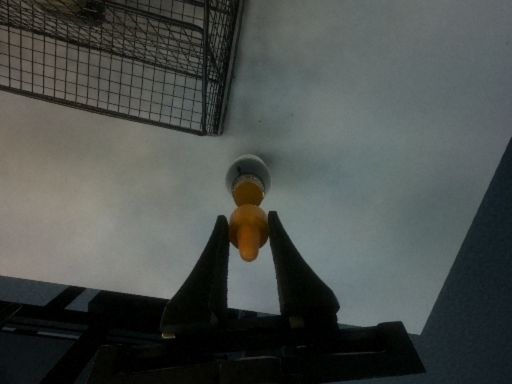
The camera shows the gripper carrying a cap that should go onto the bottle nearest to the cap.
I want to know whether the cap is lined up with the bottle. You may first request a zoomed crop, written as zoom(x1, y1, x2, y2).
zoom(160, 140, 300, 280)
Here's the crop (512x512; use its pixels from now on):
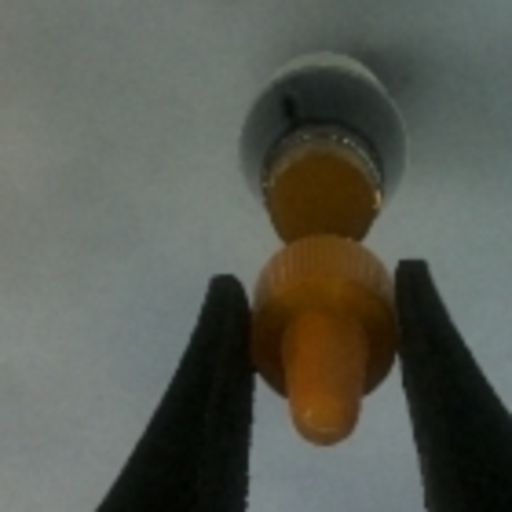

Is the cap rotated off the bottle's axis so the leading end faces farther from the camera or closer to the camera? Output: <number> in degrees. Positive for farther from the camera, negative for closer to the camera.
-4.9

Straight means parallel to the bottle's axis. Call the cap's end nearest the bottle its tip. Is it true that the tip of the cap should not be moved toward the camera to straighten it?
Yes

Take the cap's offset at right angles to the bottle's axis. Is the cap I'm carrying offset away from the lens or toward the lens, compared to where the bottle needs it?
It's offset away from the lens.
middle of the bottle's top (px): (322, 207)
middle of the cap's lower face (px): (324, 300)
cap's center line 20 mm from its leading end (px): (324, 346)
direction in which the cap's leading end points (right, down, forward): [-0.04, -0.32, 0.95]

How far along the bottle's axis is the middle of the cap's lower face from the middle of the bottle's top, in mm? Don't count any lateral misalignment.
Unclear when looking along the axis: about 1 to 19 mm. A look from the side would help.
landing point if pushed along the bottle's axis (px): (324, 275)
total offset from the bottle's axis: 17.0 mm
